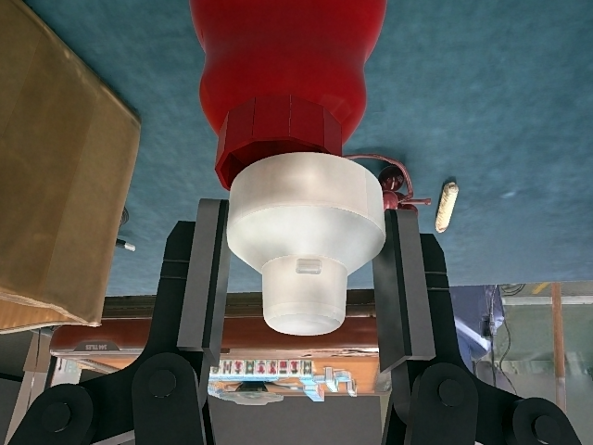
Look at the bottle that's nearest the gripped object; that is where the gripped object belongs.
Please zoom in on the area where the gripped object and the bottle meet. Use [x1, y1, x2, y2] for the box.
[150, 120, 470, 440]
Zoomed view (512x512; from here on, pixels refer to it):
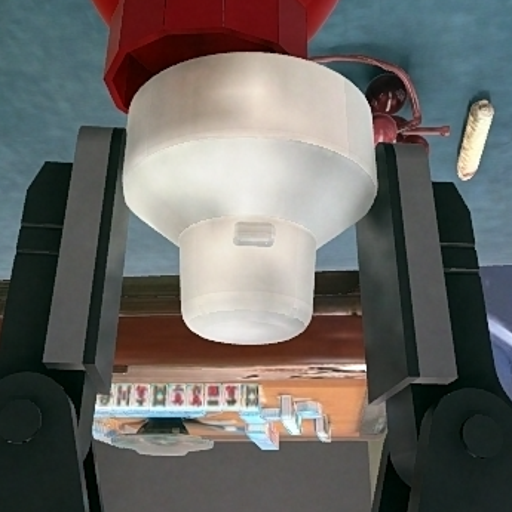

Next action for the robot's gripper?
Move the gripped object 7.5 mm left and 2.1 mm toward the camera. Then push it straight on.

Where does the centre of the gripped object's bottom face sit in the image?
x=249, y=123

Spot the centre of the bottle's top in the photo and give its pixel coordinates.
x=207, y=90

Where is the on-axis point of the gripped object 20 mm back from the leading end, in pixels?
x=247, y=230

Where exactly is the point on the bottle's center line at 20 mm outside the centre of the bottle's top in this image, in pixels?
x=202, y=195

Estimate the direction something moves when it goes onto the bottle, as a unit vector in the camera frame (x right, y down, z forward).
[0.02, -0.89, 0.46]

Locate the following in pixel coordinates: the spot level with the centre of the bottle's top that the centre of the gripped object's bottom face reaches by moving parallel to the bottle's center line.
x=249, y=98

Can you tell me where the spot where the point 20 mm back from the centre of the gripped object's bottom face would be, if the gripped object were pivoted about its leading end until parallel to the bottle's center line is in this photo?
x=247, y=231
